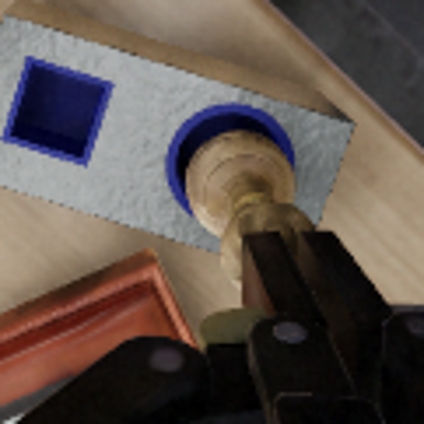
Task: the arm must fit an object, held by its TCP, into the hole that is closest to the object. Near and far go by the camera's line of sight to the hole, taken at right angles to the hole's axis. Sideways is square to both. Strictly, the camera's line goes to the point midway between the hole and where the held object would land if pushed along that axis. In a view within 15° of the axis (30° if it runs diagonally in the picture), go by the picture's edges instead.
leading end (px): [237, 180]
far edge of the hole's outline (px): [252, 213]
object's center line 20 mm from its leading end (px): [251, 209]
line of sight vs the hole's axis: 20°
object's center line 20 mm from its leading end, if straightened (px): [251, 208]
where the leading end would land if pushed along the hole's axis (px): [236, 178]
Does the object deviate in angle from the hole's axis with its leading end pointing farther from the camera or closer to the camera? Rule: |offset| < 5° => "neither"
neither
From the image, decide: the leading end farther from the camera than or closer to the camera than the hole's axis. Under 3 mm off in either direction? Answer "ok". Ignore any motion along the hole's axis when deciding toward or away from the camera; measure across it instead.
farther
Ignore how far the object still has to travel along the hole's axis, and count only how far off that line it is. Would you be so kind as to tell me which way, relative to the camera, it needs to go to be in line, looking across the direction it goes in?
Toward the camera
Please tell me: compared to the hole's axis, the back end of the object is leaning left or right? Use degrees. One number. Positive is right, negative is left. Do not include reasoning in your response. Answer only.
0
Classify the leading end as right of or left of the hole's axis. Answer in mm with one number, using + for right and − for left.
0
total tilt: 1°
